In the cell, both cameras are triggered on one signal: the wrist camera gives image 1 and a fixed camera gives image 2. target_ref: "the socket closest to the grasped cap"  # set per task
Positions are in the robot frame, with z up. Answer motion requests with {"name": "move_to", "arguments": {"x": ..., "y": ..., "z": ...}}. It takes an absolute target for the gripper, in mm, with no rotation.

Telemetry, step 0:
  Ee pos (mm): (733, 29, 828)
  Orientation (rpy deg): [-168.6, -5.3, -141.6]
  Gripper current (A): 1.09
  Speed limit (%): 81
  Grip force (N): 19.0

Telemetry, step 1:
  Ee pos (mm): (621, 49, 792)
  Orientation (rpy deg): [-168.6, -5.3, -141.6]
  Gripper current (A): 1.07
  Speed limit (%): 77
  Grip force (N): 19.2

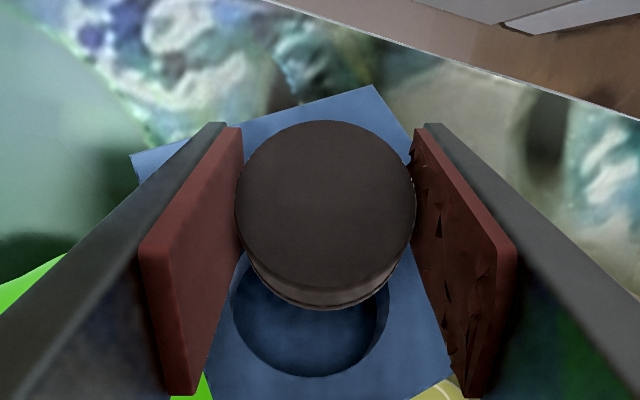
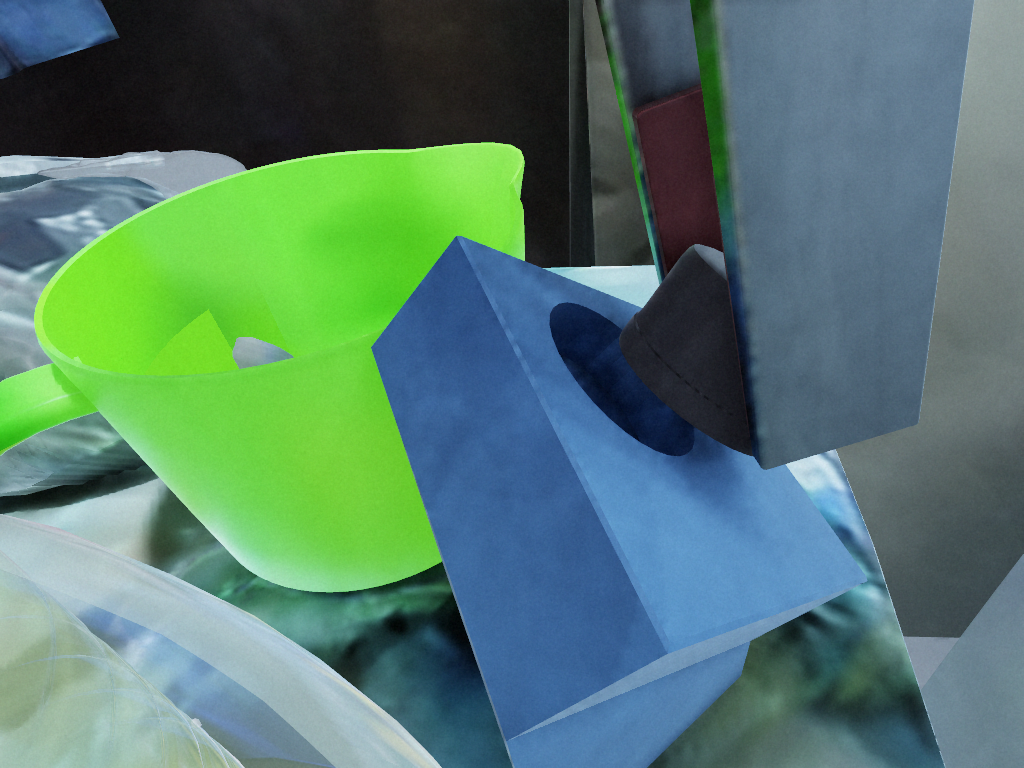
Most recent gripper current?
1.07 A

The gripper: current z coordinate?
792
